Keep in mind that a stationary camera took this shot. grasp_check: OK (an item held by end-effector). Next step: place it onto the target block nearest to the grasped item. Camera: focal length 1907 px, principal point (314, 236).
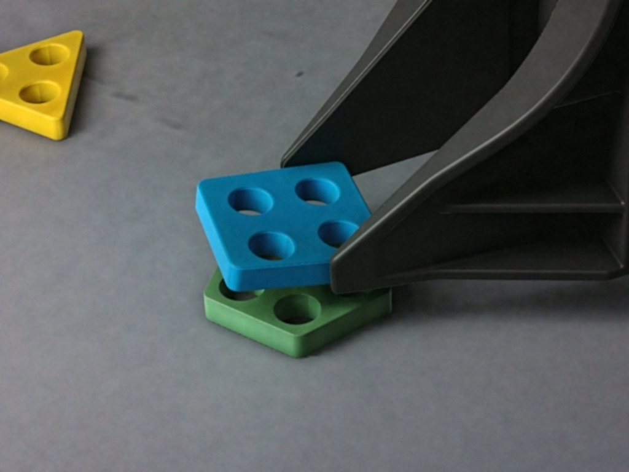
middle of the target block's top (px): (297, 273)
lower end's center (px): (288, 239)
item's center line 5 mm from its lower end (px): (290, 225)
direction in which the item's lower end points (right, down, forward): [-0.11, 0.77, 0.63]
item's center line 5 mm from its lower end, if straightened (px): (287, 225)
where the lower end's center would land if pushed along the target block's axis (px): (290, 270)
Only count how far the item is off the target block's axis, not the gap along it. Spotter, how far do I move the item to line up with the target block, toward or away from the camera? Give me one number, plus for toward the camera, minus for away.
+1.2 mm
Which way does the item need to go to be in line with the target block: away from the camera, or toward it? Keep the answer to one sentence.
It needs to go toward the camera.
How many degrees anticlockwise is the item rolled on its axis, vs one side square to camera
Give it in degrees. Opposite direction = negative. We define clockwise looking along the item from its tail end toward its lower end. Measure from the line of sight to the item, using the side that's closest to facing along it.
22.5
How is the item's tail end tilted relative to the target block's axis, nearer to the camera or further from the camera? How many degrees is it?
1.3° nearer
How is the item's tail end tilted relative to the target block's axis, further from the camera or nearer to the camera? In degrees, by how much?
1.3° nearer
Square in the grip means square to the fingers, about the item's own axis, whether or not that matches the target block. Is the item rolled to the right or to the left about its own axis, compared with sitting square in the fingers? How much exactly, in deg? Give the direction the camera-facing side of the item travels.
0.3° right
